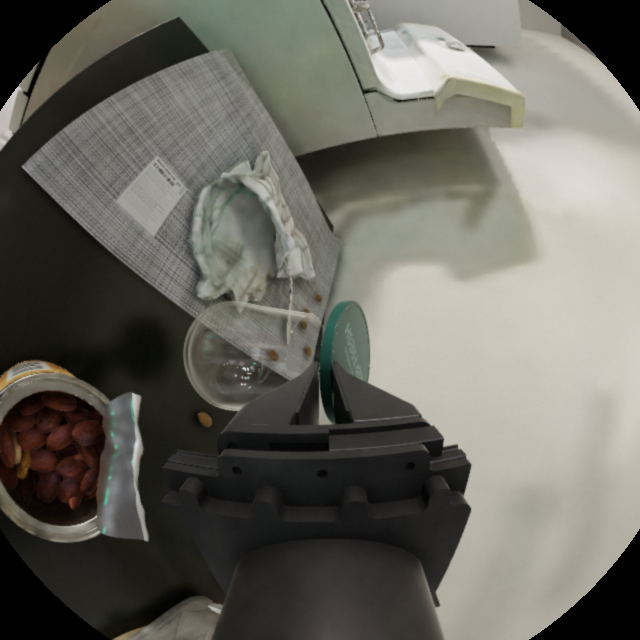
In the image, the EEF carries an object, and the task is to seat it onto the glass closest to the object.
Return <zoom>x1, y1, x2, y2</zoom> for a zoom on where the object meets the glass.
<zoom>220, 230, 440, 450</zoom>
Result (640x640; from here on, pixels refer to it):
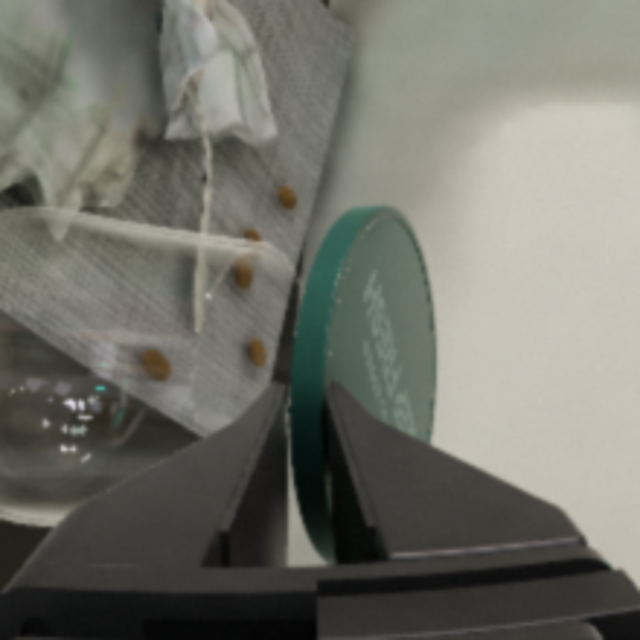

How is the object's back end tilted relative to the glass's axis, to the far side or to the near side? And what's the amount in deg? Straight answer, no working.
1° to the near side

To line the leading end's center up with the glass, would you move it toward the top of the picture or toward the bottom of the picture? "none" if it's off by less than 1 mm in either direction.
none

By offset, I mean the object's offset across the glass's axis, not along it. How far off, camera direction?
5.9 mm too far from the camera.

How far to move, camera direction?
5.9 mm toward the camera.
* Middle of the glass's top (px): (265, 384)
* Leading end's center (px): (365, 388)
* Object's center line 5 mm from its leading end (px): (384, 389)
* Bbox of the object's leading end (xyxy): [288, 206, 414, 569]
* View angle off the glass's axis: 64°
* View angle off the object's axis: 71°
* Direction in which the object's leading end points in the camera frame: [-0.91, 0.01, 0.42]

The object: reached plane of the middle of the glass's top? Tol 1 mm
No
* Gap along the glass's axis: 24.0 mm
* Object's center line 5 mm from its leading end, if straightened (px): (384, 389)
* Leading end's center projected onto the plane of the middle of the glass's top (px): (275, 384)
